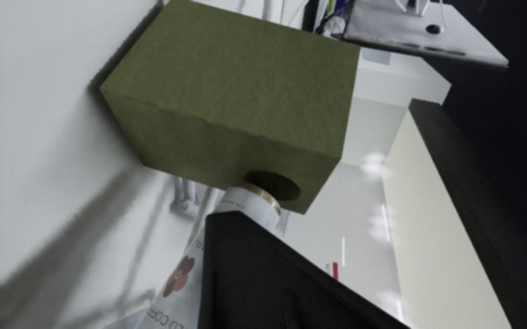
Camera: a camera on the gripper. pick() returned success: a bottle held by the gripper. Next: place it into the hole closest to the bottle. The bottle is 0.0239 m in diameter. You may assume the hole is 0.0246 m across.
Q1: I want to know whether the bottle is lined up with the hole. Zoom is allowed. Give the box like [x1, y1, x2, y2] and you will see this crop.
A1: [140, 99, 370, 329]
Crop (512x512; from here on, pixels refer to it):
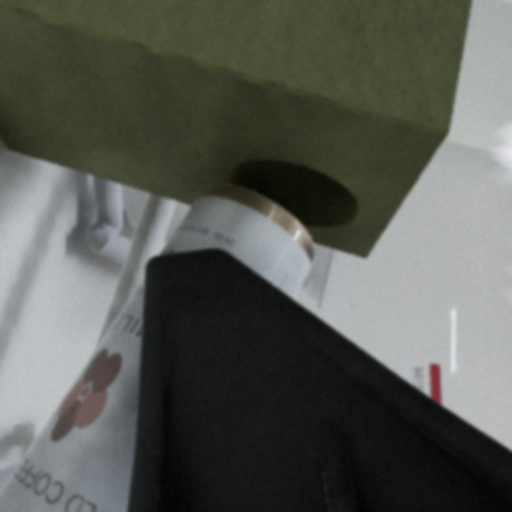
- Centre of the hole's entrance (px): (293, 195)
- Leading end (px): (260, 221)
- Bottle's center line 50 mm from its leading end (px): (96, 496)
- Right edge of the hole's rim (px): (357, 215)
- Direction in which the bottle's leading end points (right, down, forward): [0.46, -0.74, 0.49]
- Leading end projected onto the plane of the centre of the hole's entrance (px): (270, 191)

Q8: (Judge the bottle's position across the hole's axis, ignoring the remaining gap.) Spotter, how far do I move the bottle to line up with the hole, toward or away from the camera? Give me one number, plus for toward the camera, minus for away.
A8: +1.3 mm

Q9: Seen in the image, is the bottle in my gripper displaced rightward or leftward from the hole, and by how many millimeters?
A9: Leftward, 4.4 mm

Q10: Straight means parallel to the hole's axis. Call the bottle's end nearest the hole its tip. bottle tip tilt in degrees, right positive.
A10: 12

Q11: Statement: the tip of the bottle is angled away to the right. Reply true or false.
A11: true
